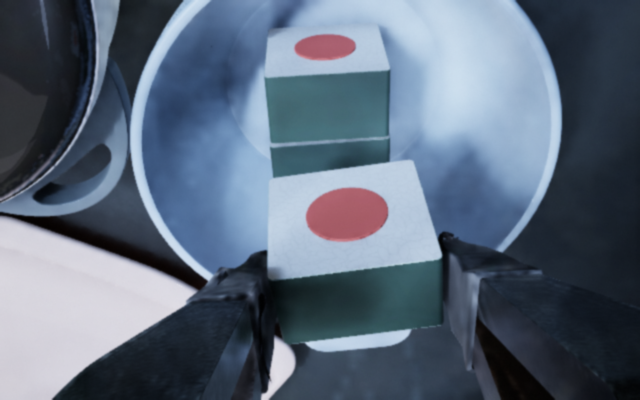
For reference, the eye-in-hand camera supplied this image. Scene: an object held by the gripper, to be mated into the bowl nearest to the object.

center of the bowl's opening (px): (349, 163)
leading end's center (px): (345, 200)
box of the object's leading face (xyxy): [268, 158, 416, 239]
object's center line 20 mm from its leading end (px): (351, 253)
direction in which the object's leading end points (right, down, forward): [-0.05, -0.61, 0.79]
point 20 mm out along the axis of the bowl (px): (357, 205)
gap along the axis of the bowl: 17.9 mm
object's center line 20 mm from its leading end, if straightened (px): (353, 250)
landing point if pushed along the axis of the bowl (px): (339, 163)
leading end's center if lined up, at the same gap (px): (356, 200)

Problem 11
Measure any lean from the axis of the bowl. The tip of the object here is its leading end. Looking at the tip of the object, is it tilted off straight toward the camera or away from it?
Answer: Toward

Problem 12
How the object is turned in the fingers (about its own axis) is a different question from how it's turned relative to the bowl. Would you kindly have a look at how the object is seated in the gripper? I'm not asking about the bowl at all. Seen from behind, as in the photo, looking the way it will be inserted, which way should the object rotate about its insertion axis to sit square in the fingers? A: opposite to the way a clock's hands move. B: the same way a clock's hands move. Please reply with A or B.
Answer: B

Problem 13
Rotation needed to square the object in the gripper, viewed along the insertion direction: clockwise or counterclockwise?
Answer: Clockwise

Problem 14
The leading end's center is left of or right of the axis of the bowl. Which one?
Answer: left

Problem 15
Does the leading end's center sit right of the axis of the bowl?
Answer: no
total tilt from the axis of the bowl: 2.8°
